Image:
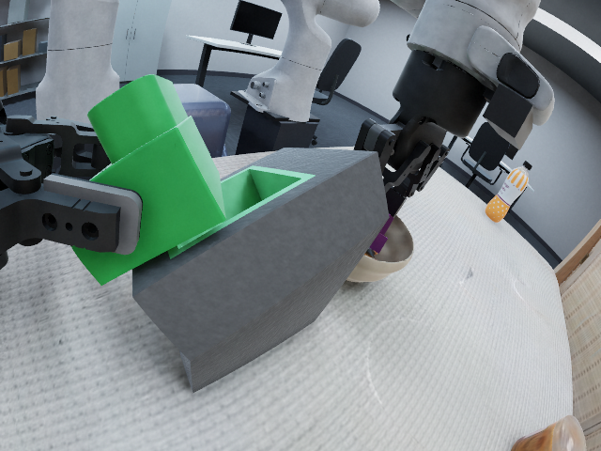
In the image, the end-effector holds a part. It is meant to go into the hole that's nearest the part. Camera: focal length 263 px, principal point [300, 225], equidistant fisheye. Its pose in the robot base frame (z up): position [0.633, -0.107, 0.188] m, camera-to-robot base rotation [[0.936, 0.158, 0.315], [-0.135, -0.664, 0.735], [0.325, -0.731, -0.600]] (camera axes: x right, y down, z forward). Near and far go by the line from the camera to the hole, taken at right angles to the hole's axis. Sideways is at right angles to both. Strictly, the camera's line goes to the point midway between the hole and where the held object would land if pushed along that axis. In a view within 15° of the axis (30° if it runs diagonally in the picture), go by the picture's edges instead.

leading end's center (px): [165, 220]
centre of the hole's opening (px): [221, 198]
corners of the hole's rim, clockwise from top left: [164, 214], [249, 168], [302, 178], [178, 249]
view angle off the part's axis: 72°
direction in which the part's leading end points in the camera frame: [0.31, 0.78, 0.54]
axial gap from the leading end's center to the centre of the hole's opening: 7.0 mm
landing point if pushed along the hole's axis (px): [171, 232]
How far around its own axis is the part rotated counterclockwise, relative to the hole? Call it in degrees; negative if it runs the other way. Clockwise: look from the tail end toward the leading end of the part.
-18
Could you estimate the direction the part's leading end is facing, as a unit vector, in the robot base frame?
[0.59, -0.16, -0.79]
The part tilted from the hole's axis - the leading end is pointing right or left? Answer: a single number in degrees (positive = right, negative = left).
4
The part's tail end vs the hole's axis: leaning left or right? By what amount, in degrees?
left, 4°
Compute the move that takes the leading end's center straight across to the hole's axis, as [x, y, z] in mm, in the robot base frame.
[22.2, 22.6, 8.6]
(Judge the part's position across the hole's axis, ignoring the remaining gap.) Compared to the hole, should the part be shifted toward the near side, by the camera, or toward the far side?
Toward the far side, 10.4 mm.
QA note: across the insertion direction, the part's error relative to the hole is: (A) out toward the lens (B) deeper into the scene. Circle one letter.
A
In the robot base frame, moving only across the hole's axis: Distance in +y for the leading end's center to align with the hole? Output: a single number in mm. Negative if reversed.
22.6
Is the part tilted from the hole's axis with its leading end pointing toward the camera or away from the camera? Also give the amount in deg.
away, 4°
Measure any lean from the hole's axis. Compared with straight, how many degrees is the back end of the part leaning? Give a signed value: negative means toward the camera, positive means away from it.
-4°
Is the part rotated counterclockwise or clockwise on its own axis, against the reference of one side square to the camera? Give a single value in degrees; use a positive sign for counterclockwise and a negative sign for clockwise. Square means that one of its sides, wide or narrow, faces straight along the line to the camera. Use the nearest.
-21
